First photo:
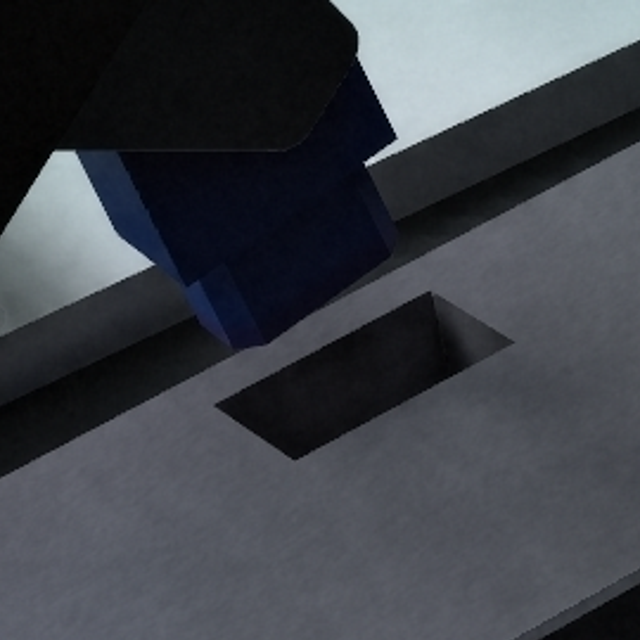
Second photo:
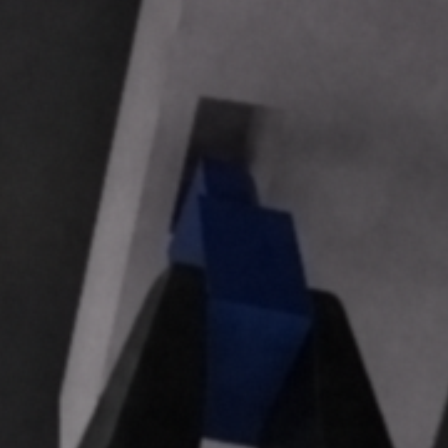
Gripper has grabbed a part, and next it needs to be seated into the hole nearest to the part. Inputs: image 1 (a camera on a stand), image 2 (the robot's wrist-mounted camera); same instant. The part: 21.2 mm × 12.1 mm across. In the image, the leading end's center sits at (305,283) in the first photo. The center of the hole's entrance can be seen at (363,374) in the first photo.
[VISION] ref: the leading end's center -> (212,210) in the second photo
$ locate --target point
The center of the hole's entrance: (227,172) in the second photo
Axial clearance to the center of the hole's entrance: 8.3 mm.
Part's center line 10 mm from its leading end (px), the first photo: (258,189)
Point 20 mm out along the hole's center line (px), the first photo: (311,165)
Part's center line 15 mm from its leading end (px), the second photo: (223,295)
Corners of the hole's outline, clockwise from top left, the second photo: (199,95), (287,109), (253,245), (168,233)
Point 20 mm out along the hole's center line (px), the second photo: (253,253)
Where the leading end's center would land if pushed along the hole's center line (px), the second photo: (203,178)
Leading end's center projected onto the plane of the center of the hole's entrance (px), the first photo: (327,369)
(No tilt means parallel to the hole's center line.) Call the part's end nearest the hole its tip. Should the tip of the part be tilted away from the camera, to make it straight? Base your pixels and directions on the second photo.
Yes
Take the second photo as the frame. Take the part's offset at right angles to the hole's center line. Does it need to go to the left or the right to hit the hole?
right
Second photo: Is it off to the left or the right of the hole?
left
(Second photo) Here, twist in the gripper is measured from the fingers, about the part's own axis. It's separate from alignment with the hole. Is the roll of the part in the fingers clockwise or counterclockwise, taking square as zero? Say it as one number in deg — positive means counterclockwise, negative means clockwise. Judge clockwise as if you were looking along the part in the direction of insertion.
1
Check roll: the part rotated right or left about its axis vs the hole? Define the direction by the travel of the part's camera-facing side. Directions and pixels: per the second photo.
Right
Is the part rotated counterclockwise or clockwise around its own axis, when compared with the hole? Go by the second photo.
Clockwise
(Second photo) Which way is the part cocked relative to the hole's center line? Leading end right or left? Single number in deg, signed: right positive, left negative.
6
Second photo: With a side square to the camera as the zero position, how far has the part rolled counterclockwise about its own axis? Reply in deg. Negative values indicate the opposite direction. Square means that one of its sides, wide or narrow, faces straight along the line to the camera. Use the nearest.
-22
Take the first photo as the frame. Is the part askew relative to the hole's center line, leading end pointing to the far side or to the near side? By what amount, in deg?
4 deg to the far side
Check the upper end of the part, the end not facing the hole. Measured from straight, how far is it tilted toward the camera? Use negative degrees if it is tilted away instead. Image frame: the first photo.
4°
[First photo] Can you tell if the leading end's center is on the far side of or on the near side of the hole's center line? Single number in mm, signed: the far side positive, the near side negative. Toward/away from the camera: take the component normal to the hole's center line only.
2.2
